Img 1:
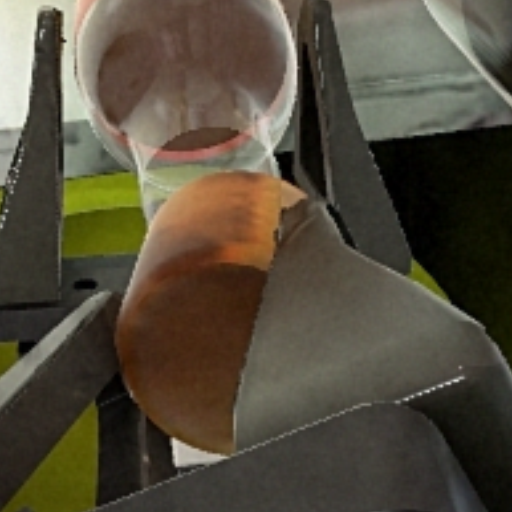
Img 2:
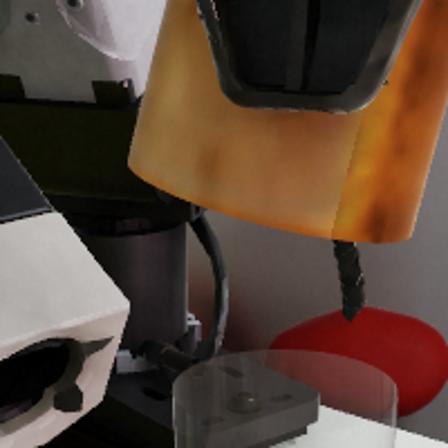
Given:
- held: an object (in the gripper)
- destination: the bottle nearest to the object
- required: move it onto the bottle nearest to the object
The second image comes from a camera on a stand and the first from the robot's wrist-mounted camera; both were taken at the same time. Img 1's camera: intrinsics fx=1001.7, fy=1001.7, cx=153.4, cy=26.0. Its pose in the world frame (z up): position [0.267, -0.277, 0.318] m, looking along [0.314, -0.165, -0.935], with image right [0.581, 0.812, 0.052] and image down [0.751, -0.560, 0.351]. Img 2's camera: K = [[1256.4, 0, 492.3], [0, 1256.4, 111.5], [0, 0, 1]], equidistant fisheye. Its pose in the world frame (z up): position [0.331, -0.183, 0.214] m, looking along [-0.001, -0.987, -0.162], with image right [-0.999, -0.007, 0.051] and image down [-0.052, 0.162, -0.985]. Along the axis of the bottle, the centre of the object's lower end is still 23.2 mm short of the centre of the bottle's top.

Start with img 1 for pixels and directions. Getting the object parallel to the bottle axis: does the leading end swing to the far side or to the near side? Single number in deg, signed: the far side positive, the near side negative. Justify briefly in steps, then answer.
Leading end at (241, 263)
20 mm back along its center line: (233, 327)
If it were straight, that would be at (260, 344)
The difference has a component of 19.0 px to the near side
At about 5.78 px/mm, that's 19.0 / 5.78 = 3.3 mm
Its rear end leans asin(3.3 / 20) = 9° that way, so its leading end points to the far side
=> -9
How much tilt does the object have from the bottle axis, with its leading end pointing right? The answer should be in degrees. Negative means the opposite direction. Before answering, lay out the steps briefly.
Leading end at (241, 263)
20 mm back along its center line: (233, 327)
If it were straight, that would be at (260, 344)
The difference has a component of 22.9 px left
At about 7.03 px/mm, that's 22.9 / 7.03 = 3.3 mm
Its rear end leans asin(3.3 / 20) = 9° that way, so its leading end points right
=> 9
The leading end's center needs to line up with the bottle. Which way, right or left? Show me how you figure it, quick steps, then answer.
Leading end at (241, 263), bottle at (211, 190)
Gap along the axis ≈ 23.2 mm
Pushed straight on, it lands at (224, 191)
Its miss has a component of 13.0 px right
Scale that way ≈ 5.47 px/mm
Offset = 13.0 / 5.47 = 2.4 mm
=> Left
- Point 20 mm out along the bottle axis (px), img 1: (223, 252)
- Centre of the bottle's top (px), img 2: (284, 388)
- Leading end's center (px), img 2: (270, 195)
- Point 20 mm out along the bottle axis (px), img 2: (286, 220)
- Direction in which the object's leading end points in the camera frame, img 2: [-0.27, 0.96, 0.07]
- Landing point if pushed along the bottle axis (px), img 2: (269, 394)
